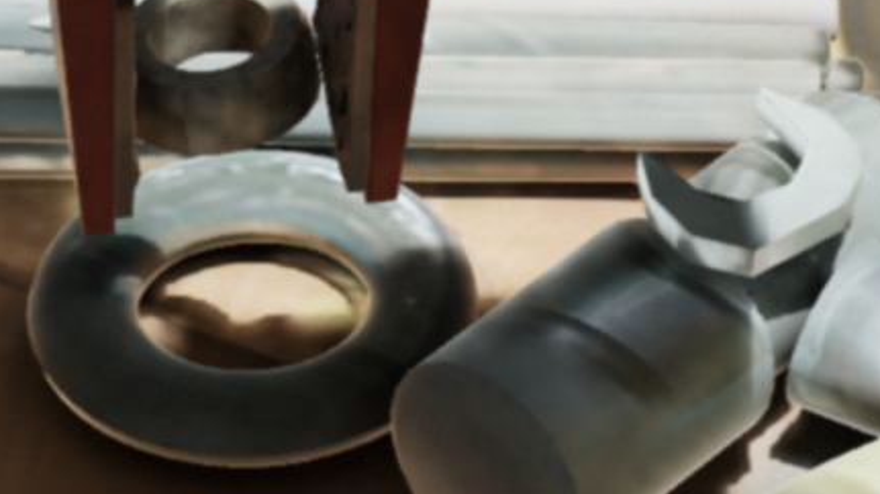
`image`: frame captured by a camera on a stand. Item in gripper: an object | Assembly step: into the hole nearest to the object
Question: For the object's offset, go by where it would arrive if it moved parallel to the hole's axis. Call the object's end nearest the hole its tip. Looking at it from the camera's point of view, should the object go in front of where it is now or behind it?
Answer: behind
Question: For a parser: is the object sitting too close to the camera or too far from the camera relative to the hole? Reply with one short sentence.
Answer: It is too close to the camera.
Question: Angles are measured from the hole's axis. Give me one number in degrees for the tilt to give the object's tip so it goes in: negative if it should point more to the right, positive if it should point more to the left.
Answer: +4.8°
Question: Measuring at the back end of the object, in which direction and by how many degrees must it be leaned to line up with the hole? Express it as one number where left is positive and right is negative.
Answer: -4.8°
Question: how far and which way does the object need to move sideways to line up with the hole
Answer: 2.6 mm right
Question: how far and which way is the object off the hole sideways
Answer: 2.6 mm left
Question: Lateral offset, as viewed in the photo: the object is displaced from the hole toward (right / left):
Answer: Left
